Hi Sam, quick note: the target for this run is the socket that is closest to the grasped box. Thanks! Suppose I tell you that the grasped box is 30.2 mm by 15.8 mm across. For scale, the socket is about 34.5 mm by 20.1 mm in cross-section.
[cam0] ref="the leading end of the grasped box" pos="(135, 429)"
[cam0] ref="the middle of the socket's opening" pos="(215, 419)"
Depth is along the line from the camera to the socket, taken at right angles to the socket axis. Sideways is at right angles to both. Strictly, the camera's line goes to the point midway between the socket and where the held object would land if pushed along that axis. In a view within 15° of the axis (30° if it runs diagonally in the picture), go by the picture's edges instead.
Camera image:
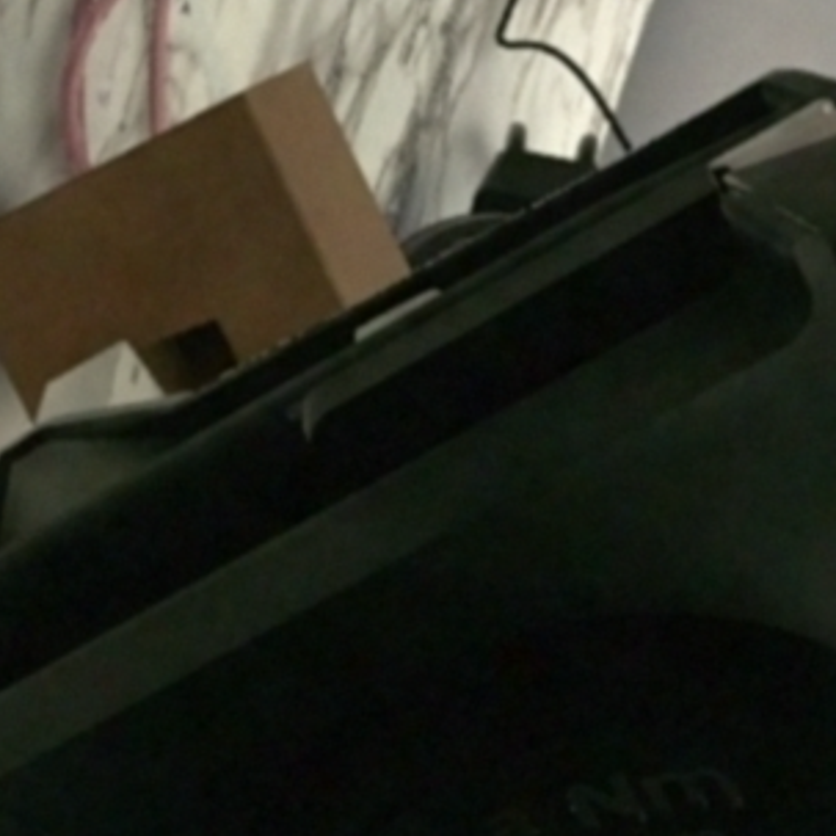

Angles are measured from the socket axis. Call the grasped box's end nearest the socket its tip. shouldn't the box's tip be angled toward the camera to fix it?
yes
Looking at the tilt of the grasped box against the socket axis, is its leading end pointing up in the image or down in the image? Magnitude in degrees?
19° up
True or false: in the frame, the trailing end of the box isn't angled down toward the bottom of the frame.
False
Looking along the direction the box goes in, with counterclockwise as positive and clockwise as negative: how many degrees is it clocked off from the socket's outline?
2°
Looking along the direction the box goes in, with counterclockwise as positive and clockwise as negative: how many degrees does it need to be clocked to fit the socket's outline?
-2°
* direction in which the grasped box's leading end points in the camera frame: [0.11, -0.41, 0.91]
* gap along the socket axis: 20 mm
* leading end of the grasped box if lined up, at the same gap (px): (161, 466)
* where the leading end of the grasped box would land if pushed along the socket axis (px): (191, 385)
